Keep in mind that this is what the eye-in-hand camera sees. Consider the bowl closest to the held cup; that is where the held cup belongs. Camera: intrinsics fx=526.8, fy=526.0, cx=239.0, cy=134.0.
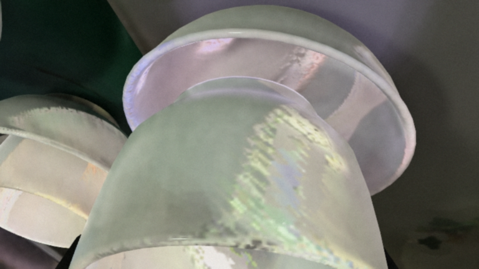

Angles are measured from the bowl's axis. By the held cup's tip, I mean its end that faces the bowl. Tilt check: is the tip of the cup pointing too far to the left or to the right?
left
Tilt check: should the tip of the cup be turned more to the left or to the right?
right
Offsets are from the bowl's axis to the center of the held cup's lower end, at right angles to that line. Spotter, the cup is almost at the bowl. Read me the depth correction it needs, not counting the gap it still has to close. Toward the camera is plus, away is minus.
-13.8 mm
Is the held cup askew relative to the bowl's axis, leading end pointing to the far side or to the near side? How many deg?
far side, 1 degree
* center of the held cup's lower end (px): (243, 125)
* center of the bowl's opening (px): (262, 139)
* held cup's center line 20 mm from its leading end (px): (238, 188)
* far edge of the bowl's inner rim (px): (247, 200)
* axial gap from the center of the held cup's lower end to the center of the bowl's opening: 6.1 mm
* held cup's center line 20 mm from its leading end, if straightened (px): (228, 187)
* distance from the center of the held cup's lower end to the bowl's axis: 15.2 mm
